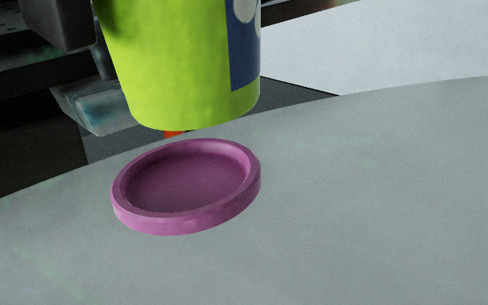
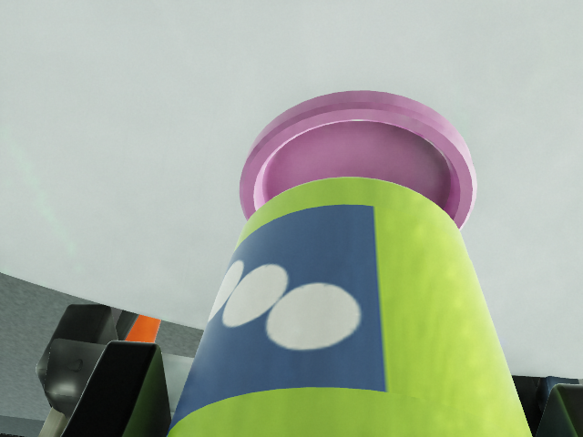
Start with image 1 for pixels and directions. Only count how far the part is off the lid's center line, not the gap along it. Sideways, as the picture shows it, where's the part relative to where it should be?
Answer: Too far right
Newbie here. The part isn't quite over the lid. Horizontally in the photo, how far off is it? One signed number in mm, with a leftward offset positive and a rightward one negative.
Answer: -6.5 mm
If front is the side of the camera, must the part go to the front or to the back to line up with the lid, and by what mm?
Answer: To the back, 8.2 mm.
